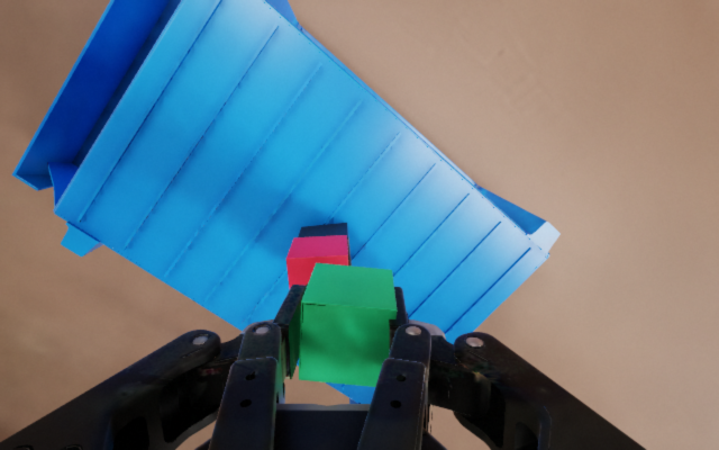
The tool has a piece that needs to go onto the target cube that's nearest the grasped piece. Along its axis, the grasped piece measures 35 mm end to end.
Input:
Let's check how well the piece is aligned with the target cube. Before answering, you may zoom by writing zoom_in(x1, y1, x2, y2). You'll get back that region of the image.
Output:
zoom_in(220, 180, 440, 400)
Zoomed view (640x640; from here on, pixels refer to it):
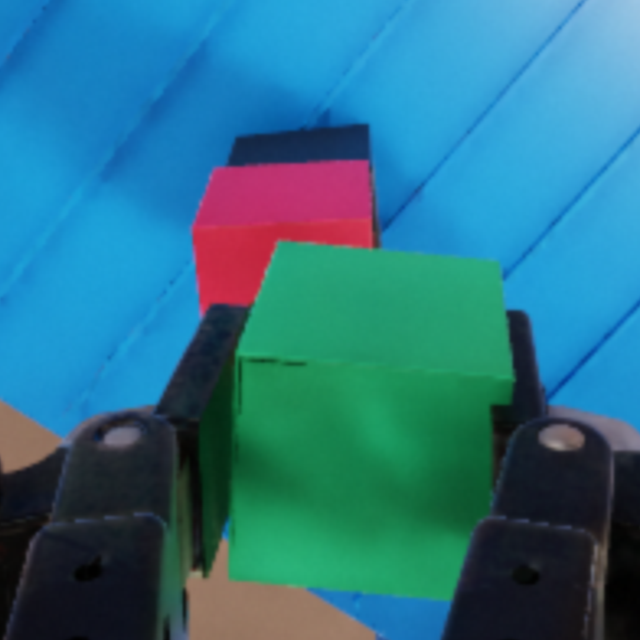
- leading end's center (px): [380, 347]
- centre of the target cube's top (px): [288, 304]
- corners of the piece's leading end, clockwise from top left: [277, 238], [500, 259], [477, 450], [268, 430]
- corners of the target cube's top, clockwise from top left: [189, 227], [372, 216], [381, 376], [207, 387]
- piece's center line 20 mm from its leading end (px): [372, 417]
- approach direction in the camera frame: [-0.05, -0.30, 0.95]
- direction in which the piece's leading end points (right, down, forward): [0.04, -0.30, 0.95]
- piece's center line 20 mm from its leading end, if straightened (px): [384, 417]
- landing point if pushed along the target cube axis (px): [375, 252]
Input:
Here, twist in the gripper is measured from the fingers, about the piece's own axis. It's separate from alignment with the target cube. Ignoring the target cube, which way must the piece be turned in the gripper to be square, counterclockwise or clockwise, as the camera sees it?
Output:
It must be turned counterclockwise in the gripper.
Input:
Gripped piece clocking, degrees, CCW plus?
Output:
-7°
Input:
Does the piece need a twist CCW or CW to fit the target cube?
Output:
It needs a 7° twist CCW.
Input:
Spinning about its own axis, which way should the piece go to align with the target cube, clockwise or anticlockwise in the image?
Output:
It should go anticlockwise.
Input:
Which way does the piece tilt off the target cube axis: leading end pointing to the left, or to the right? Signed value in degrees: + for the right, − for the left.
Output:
5
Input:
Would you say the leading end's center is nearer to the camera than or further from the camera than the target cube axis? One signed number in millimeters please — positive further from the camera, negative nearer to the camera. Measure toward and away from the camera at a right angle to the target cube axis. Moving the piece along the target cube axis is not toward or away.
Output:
-11.8
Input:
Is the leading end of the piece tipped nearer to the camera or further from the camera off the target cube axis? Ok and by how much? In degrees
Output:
0 degrees
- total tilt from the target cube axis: 5 degrees
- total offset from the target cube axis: 20.6 mm
